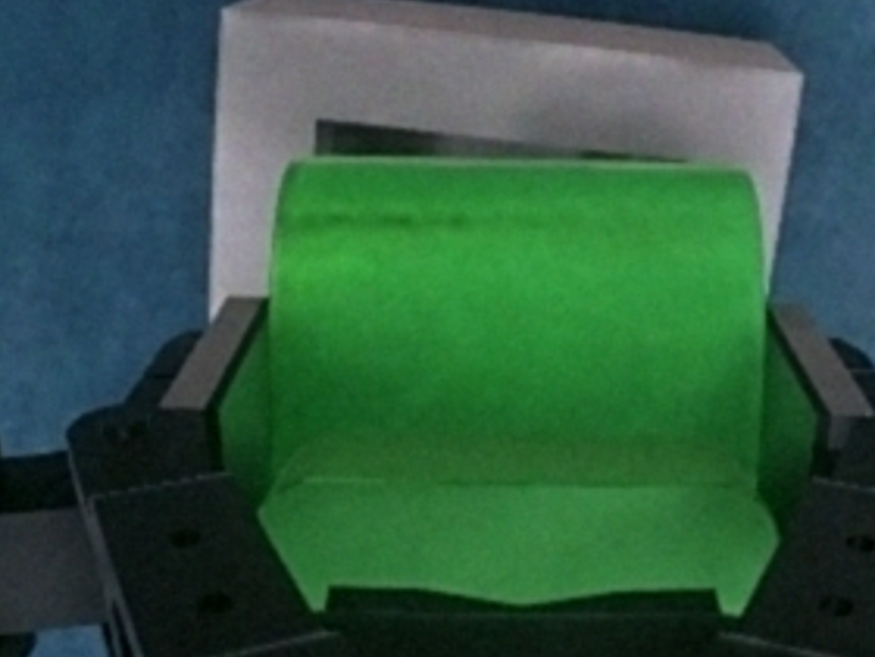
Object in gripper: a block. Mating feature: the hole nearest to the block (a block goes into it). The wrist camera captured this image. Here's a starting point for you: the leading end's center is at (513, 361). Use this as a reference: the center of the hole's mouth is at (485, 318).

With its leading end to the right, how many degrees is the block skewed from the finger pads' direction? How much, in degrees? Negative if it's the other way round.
0
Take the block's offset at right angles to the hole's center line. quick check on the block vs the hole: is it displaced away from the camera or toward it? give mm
toward the camera, 4.5 mm
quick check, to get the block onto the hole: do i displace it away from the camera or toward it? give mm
away from the camera, 4.5 mm
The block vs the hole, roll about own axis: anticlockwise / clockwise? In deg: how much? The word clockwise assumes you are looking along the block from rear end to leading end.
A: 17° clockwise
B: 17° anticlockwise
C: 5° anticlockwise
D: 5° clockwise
C
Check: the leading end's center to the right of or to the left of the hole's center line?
right
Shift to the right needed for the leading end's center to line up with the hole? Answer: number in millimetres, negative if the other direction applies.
-5.9
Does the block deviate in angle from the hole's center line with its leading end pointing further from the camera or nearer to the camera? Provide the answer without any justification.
further
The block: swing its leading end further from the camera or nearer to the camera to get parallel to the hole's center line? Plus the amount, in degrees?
11° nearer
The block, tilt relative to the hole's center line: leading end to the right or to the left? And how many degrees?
2° left
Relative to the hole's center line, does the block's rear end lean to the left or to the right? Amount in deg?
2° right
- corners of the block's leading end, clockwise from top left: (312, 155), (721, 163), (702, 549), (316, 544)
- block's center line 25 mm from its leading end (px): (515, 402)
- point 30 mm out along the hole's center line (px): (469, 389)
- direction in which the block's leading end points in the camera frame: [-0.02, -0.08, 1.00]
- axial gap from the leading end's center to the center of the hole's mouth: 26.4 mm
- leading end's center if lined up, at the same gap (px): (471, 379)
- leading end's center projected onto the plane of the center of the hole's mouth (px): (522, 302)
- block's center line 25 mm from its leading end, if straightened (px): (502, 434)
